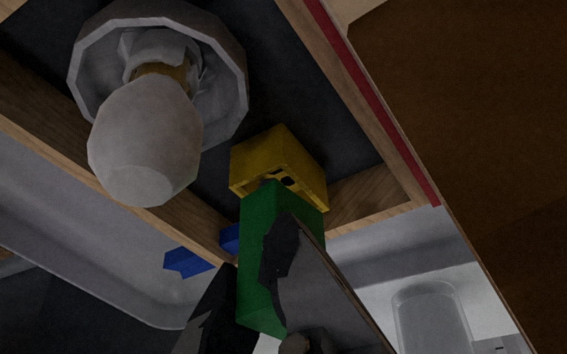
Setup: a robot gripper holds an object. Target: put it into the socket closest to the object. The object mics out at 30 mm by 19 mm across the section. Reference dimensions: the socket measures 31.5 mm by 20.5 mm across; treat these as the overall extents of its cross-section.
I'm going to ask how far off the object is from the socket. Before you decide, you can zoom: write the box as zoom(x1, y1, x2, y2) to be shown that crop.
zoom(120, 14, 460, 354)
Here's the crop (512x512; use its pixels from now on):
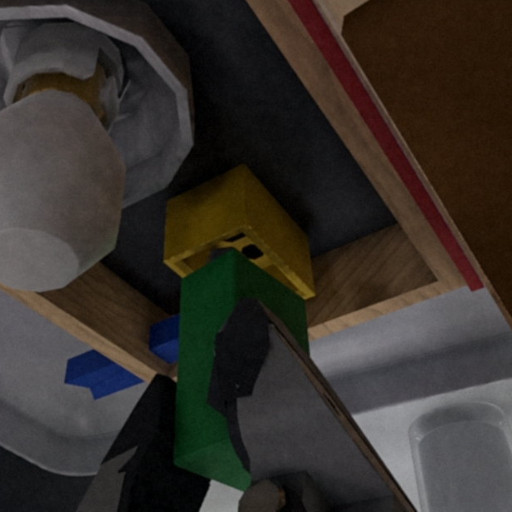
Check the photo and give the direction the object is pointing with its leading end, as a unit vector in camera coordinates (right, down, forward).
[-0.03, -0.77, 0.64]
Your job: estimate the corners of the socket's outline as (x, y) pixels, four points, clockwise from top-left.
x=175, y=263, x=244, y=232, x=304, y=294, x=240, y=319
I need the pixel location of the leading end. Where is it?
x=240, y=266
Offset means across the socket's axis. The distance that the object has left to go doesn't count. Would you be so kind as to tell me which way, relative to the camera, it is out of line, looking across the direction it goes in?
Toward the camera
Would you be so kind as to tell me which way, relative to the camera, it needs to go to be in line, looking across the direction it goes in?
Away from the camera
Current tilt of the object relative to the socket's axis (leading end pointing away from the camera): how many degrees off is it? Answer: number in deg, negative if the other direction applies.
0
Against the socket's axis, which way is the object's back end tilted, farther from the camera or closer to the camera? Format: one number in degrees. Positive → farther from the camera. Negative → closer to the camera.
0
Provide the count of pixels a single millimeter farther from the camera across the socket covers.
2.1
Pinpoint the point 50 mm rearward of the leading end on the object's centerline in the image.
x=244, y=444
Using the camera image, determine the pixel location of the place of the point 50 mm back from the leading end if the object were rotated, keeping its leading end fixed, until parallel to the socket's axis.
x=247, y=444
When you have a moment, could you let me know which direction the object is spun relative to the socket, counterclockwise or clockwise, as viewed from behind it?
Counterclockwise
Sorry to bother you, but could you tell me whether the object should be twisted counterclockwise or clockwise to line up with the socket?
Clockwise
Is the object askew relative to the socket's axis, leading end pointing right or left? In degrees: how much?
Right, 1 degree
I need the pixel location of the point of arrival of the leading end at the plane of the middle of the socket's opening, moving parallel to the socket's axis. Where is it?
x=239, y=258
